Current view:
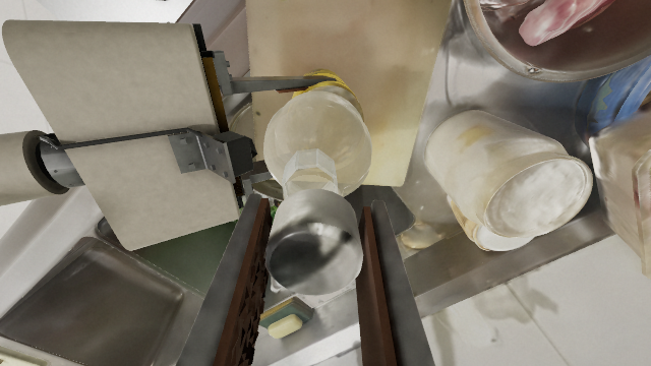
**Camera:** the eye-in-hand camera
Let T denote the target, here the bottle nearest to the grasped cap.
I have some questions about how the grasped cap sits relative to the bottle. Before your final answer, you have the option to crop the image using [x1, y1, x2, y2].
[210, 140, 370, 300]
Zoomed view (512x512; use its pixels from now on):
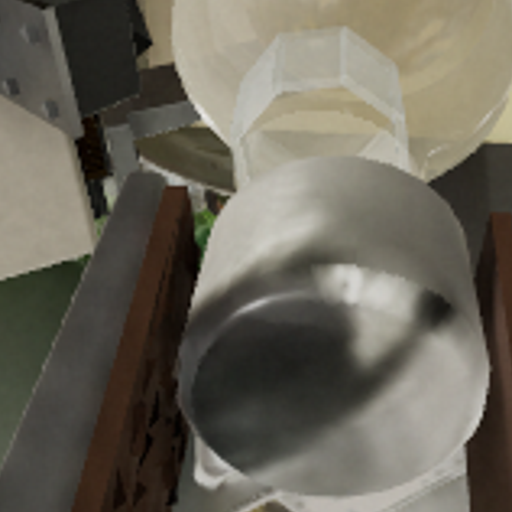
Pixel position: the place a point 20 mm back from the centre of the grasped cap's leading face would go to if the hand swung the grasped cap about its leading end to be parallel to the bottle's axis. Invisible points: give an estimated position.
[337, 408]
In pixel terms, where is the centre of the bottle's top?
[320, 158]
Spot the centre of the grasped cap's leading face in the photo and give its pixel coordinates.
[338, 267]
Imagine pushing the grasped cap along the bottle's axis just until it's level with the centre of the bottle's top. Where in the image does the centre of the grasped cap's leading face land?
[338, 180]
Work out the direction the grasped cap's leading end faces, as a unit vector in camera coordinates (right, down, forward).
[-0.01, -0.50, 0.87]
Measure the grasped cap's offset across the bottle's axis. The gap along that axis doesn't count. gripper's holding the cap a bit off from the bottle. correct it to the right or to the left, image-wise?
to the left
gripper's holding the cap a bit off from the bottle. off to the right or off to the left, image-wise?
to the right
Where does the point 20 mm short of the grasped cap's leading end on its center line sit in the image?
[332, 407]
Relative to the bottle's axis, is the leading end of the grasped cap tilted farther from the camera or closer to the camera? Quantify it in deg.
Farther, 1°
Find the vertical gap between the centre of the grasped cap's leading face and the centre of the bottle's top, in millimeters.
18.0 mm
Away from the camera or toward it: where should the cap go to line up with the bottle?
Toward it
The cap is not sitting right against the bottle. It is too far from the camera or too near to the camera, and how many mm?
Too far from the camera, by 3.4 mm.
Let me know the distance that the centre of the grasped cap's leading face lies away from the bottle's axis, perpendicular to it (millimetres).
4.2 mm
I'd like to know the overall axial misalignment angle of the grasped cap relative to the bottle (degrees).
1°
